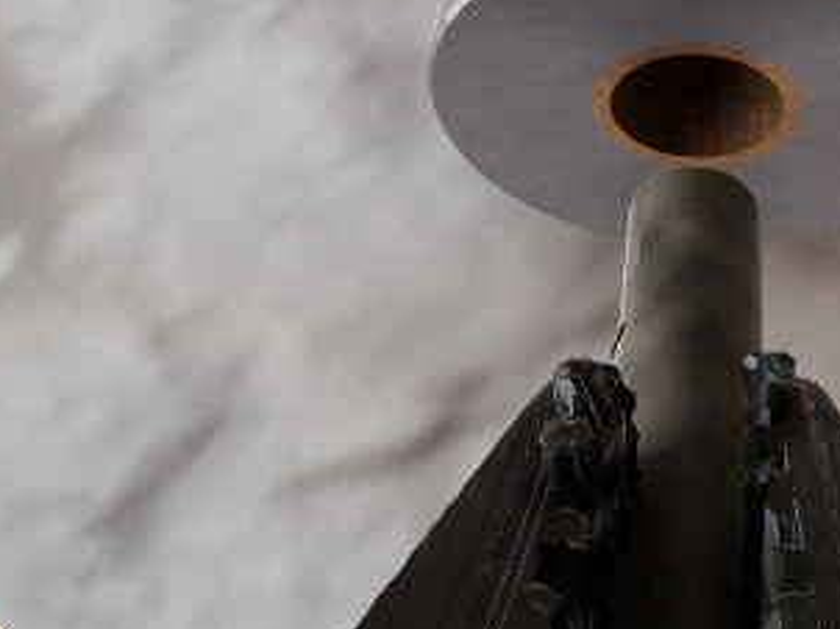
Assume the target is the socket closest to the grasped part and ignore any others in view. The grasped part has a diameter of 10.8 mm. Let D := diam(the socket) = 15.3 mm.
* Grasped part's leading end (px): [695, 211]
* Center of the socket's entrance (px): [696, 108]
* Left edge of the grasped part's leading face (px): [629, 208]
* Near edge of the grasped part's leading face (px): [697, 161]
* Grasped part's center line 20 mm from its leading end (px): [688, 405]
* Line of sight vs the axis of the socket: 54.0 degrees
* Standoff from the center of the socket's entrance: 10.8 mm
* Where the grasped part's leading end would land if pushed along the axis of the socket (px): [699, 105]
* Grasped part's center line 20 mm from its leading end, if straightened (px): [686, 441]
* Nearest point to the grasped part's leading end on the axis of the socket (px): [692, 213]
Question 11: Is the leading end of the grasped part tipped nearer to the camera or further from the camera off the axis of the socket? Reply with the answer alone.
Further
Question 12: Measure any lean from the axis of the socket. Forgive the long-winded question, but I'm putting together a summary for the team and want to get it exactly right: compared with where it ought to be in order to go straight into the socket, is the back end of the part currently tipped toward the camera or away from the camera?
Toward
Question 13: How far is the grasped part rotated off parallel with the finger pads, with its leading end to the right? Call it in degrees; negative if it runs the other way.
-0.2
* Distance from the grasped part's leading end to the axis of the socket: 0.4 mm
